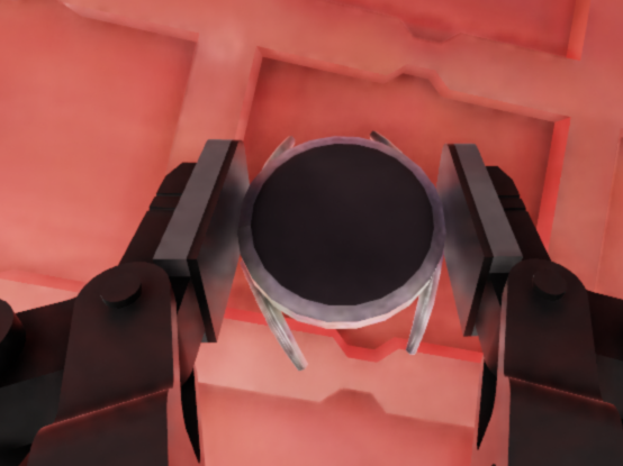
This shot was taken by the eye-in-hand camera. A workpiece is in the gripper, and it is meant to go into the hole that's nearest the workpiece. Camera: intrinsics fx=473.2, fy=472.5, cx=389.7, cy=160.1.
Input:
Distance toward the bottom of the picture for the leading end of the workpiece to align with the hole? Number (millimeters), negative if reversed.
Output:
-6
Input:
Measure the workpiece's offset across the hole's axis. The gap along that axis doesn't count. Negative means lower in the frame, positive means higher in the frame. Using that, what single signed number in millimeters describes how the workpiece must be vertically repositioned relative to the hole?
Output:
+6 mm
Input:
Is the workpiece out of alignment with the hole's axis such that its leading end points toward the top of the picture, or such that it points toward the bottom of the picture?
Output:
Down
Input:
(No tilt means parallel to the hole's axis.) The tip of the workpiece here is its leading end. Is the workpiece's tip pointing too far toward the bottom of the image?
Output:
Yes
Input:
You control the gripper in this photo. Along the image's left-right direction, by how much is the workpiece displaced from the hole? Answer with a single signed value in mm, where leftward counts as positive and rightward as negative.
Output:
+13 mm
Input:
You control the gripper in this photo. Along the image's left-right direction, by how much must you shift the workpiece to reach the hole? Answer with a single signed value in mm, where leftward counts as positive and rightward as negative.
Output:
-13 mm
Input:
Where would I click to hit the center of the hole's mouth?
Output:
[392, 209]
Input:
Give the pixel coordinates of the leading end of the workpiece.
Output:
[343, 236]
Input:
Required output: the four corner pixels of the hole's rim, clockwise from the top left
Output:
[259, 29], [574, 102], [525, 387], [188, 329]
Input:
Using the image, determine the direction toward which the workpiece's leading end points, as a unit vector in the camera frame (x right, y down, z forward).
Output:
[-0.10, 0.57, 0.82]
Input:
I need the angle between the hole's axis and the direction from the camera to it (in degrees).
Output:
6.4
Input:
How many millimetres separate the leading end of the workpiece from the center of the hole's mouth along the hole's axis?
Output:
Unclear when looking along the axis: roughly 12 to 26 mm. A side view would help.
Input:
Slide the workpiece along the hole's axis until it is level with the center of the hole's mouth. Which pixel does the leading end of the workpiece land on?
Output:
[343, 231]
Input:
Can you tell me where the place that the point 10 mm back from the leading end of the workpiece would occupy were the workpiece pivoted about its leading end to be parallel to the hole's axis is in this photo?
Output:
[343, 240]
